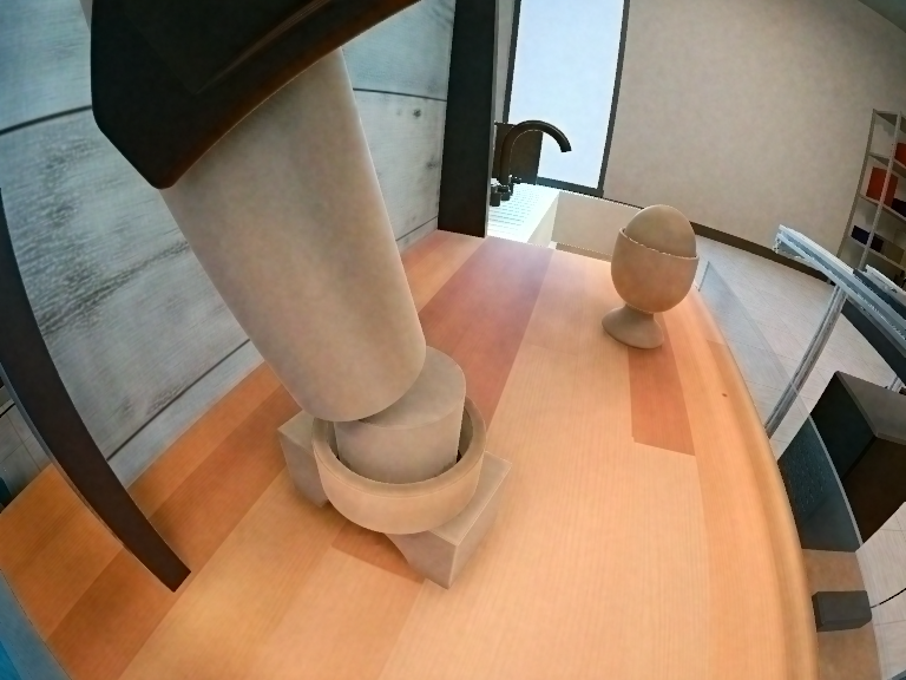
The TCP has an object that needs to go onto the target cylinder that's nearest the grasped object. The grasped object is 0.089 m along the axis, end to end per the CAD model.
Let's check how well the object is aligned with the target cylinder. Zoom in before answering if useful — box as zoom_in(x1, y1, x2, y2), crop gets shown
zoom_in(90, 90, 530, 530)
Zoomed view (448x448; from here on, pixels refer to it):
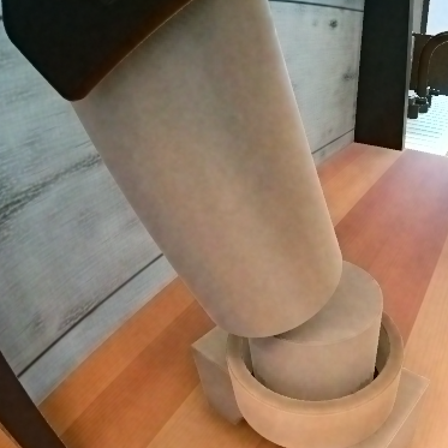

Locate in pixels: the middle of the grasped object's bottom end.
x=270, y=274

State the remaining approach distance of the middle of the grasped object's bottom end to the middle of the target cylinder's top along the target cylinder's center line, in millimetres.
5.3 mm

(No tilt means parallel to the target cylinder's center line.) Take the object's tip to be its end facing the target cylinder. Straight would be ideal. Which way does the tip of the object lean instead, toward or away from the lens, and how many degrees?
Away from the lens, 12°

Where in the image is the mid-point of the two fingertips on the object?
x=93, y=24

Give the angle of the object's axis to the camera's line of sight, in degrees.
45°

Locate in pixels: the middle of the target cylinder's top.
x=313, y=293

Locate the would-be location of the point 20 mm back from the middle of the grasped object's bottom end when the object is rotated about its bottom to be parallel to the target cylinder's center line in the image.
x=265, y=178

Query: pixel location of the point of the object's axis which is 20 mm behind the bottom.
x=231, y=196

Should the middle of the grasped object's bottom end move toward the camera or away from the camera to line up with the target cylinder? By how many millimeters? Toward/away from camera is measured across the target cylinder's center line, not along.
Away, 0.5 mm

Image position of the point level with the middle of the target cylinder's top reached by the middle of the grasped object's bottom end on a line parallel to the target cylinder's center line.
x=272, y=296

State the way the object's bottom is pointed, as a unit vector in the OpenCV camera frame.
[0.15, 0.67, 0.73]

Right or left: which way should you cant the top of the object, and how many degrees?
Right, 16 degrees

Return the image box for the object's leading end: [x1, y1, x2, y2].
[204, 223, 342, 338]
